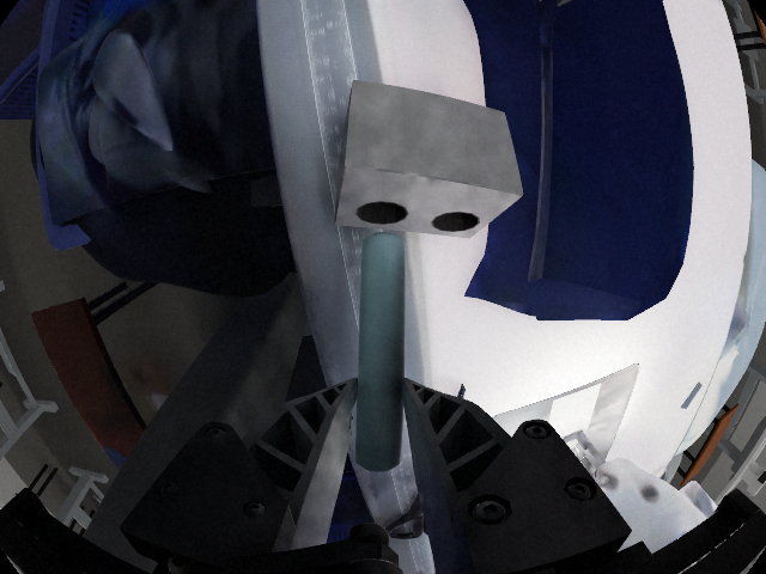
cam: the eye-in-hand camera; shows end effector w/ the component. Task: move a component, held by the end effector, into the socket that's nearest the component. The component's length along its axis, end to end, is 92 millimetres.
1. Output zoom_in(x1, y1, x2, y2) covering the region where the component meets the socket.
zoom_in(240, 160, 490, 410)
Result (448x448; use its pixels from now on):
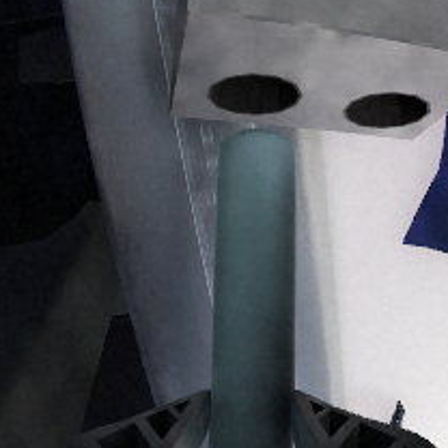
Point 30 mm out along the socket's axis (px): (253, 224)
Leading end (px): (257, 137)
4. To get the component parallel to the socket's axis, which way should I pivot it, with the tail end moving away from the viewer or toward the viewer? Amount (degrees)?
0 degrees
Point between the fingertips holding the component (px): (250, 399)
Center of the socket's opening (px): (254, 95)
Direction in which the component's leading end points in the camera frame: [0.02, -0.97, 0.23]
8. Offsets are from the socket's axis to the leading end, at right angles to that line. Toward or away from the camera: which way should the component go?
Toward the camera
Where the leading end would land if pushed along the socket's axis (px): (257, 104)
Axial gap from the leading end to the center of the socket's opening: 0.8 cm
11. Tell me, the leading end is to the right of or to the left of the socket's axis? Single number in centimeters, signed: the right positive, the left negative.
0.1
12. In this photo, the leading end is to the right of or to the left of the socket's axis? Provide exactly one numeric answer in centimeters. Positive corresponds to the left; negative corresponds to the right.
-0.1
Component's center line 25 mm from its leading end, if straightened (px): (256, 244)
